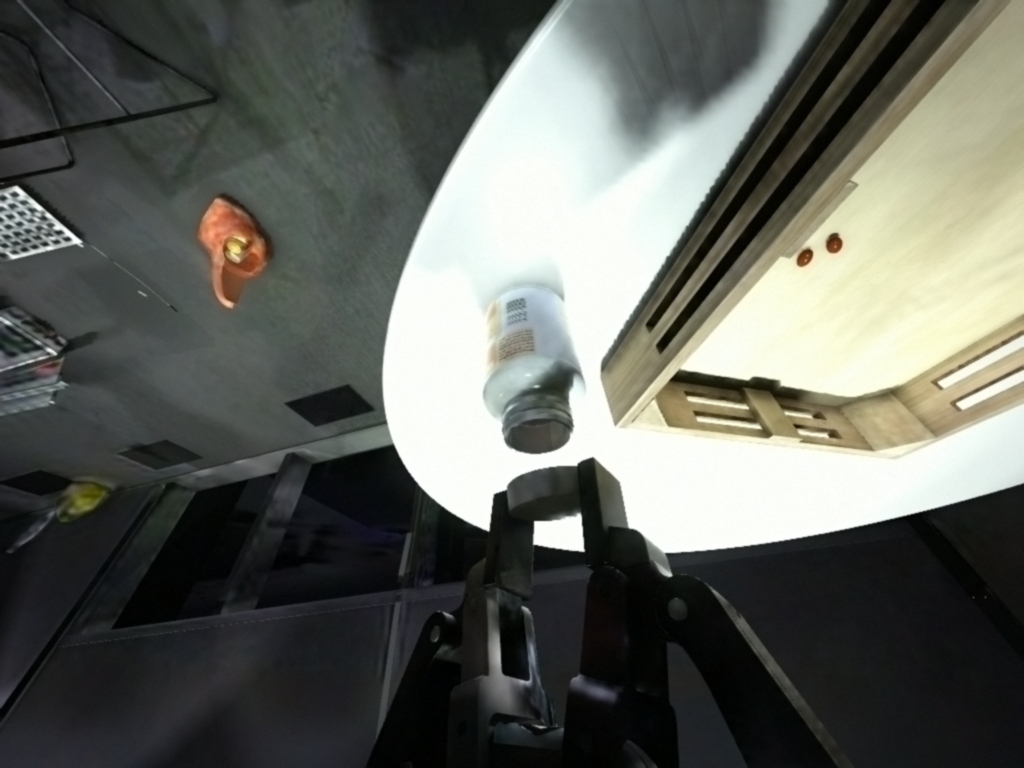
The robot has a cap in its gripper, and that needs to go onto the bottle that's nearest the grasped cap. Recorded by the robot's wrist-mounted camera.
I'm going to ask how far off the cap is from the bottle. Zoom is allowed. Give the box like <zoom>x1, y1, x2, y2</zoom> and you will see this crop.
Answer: <zoom>490, 360, 660, 530</zoom>
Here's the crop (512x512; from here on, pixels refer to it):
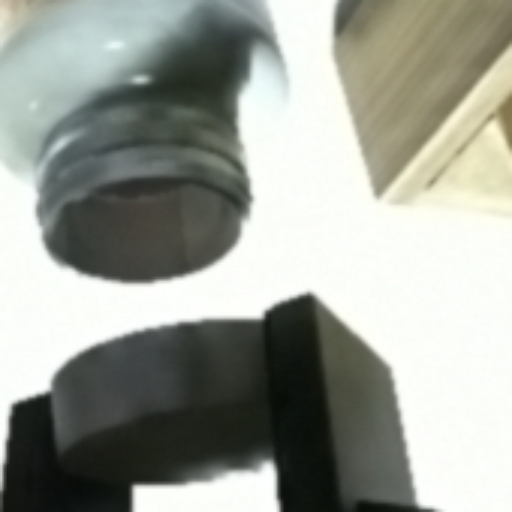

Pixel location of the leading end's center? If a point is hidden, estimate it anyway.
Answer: (191, 371)

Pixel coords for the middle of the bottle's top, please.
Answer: (147, 235)

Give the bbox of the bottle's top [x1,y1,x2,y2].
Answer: [42, 175, 252, 287]

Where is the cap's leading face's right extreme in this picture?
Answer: (333, 353)

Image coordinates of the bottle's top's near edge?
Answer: (138, 175)

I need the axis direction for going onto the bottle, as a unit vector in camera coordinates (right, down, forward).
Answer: [-0.04, -0.75, 0.66]

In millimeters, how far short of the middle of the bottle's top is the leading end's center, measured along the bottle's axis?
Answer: 26.8 mm

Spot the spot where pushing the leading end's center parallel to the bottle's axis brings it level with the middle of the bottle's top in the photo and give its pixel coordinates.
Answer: (171, 211)

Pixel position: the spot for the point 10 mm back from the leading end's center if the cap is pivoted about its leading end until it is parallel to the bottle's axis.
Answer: (200, 441)

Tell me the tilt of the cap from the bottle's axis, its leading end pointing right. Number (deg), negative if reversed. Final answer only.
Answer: -2

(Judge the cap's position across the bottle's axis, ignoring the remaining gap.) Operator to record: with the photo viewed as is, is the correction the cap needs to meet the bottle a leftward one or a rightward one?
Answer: Leftward

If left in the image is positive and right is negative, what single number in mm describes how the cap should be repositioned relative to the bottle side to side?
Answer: +4.3 mm

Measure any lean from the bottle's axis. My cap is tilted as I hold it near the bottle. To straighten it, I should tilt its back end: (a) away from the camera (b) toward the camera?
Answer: b

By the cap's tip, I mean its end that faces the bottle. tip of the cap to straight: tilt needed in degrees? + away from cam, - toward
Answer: +6°

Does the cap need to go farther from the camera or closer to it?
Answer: Farther from the camera, by 6.7 mm.

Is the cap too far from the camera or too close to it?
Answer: Too close to the camera, by 6.7 mm.
